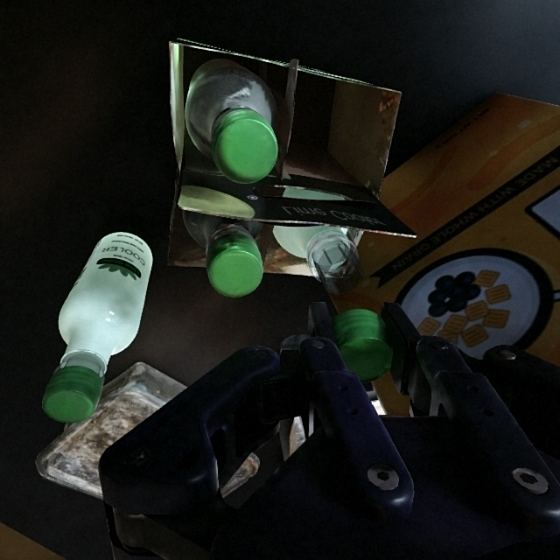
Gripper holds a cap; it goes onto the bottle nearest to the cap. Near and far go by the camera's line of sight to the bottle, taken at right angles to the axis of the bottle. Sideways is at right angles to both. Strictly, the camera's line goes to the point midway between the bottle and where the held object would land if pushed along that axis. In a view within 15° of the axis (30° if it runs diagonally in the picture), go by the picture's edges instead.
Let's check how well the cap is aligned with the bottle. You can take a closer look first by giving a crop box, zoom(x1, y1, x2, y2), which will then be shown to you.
zoom(250, 210, 430, 390)
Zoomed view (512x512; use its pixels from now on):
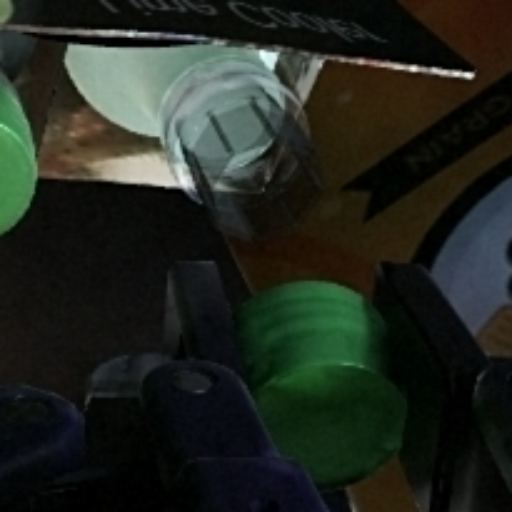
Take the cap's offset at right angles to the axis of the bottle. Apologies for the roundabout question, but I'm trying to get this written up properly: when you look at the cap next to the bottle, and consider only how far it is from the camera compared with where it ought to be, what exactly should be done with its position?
Move it closer to the camera
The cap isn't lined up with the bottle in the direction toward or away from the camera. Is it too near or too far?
Too far
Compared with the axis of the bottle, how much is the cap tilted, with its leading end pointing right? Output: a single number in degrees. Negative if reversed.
+8.9
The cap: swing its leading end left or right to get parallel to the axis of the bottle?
left
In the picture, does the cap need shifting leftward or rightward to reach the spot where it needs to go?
It needs shifting rightward.
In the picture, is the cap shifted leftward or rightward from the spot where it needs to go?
It's shifted leftward.
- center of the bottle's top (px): [265, 190]
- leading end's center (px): [299, 346]
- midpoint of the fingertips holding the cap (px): [294, 323]
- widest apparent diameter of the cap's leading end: 175 px
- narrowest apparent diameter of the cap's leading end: 130 px
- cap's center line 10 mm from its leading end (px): [310, 393]
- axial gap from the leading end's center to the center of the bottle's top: 30.6 mm
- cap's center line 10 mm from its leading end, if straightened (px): [322, 391]
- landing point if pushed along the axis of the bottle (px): [241, 234]
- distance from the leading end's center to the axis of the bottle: 9.1 mm
